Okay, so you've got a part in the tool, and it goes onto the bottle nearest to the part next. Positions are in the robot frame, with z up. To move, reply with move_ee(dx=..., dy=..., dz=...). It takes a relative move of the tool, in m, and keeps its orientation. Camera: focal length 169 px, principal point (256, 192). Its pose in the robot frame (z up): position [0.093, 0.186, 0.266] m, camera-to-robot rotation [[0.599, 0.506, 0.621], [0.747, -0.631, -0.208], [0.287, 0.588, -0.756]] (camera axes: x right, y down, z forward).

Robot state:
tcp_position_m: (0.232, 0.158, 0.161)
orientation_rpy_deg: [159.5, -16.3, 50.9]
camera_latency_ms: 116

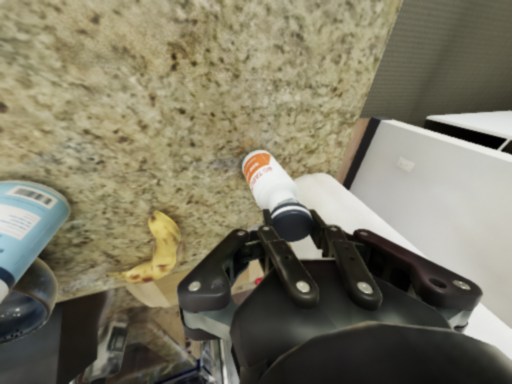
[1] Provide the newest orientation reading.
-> [159.5, -16.3, 50.9]
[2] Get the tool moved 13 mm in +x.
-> move_ee(dx=0.013, dy=0.000, dz=0.000)
